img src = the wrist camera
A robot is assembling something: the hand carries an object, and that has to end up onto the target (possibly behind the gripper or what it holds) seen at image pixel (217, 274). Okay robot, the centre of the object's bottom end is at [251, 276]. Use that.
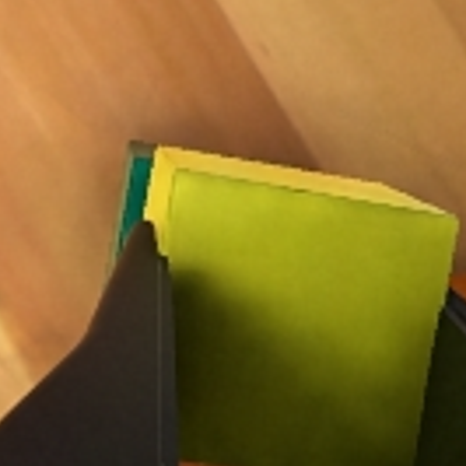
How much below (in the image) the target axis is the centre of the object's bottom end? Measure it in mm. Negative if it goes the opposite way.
-4
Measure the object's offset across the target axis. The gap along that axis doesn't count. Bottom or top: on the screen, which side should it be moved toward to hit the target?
bottom
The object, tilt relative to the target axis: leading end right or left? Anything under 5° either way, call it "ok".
ok
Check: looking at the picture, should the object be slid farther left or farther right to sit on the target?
Farther left
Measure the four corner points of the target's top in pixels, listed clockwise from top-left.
[132, 155], [335, 188], [301, 392], [97, 363]
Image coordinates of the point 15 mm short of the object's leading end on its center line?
[271, 302]
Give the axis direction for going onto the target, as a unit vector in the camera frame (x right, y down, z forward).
[-0.10, -0.01, 1.00]
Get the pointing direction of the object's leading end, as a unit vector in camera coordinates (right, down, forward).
[-0.10, 0.00, 0.99]
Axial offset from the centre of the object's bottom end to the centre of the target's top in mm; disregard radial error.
Can't tell exactly from nearly end-on: probably 17 to 34 mm. A look from the side would help.
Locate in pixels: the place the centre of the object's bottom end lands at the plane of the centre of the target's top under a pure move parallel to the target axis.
[232, 247]
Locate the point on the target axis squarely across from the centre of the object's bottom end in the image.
[234, 307]
